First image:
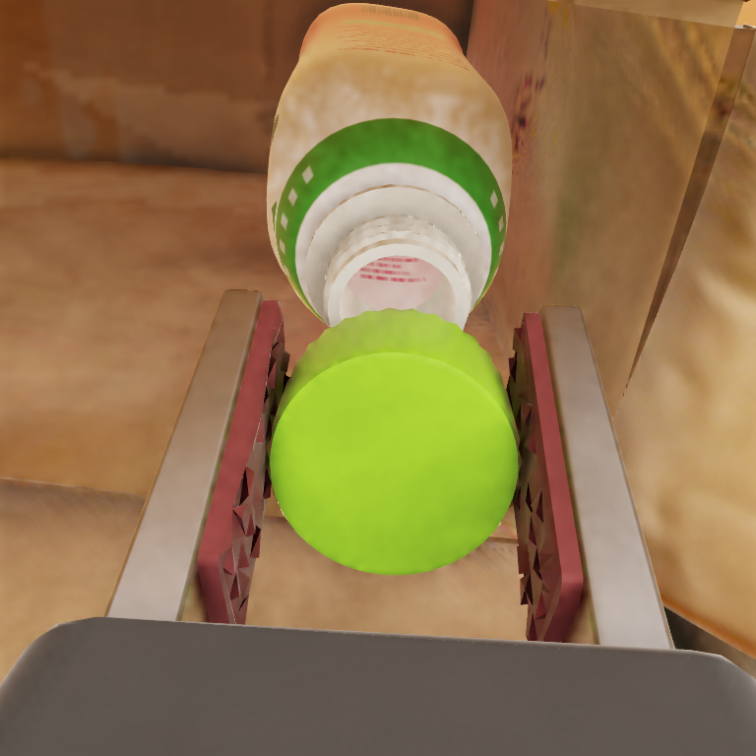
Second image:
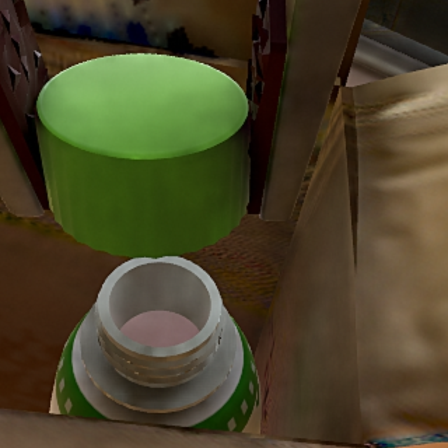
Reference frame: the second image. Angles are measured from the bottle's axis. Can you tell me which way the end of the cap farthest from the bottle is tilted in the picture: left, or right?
Left

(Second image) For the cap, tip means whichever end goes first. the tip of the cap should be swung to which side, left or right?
left

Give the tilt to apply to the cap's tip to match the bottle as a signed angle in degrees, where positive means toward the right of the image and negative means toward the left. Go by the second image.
-3°

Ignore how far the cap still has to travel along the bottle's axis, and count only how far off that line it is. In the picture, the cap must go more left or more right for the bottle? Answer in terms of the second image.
More right

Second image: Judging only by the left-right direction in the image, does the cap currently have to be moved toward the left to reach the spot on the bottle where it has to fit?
No

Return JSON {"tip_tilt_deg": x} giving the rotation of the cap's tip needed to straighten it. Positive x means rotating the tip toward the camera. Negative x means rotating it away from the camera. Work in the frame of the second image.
{"tip_tilt_deg": -12}

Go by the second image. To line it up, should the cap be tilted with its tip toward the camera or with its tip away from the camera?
Tilt it 12° with its tip away from the camera.
